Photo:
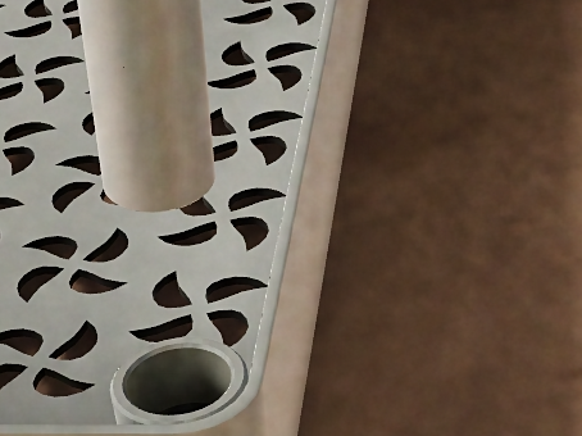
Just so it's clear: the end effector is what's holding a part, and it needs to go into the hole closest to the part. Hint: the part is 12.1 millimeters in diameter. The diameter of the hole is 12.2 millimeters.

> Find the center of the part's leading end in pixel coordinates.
[159, 181]
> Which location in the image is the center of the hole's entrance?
[178, 378]
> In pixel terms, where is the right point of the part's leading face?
[215, 174]
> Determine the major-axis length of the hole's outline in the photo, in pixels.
106 px
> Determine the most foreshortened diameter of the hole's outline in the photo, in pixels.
65 px
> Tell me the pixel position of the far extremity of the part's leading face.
[153, 152]
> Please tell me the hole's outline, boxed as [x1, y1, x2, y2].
[126, 345, 230, 413]
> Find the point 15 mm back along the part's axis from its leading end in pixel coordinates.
[145, 57]
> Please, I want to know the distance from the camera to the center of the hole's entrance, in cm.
18.5 cm
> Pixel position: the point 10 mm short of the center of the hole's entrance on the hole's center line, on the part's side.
[165, 309]
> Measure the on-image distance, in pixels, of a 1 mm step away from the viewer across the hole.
5.4
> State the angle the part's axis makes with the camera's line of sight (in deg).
57°
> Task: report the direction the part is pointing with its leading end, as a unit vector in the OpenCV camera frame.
[0.11, 0.74, 0.66]
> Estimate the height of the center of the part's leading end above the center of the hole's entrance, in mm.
24 mm
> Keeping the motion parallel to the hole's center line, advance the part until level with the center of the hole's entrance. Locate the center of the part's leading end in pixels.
[189, 356]
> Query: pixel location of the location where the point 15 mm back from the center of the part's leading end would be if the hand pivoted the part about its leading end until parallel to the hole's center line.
[137, 57]
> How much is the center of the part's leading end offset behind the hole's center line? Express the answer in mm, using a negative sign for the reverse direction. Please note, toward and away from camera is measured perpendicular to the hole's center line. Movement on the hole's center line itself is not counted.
+4
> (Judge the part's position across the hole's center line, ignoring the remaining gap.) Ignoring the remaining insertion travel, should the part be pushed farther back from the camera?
No.
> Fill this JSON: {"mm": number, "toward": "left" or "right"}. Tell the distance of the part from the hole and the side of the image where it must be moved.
{"mm": 2, "toward": "left"}
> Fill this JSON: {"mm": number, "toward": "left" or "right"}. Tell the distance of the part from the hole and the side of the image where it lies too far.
{"mm": 2, "toward": "right"}
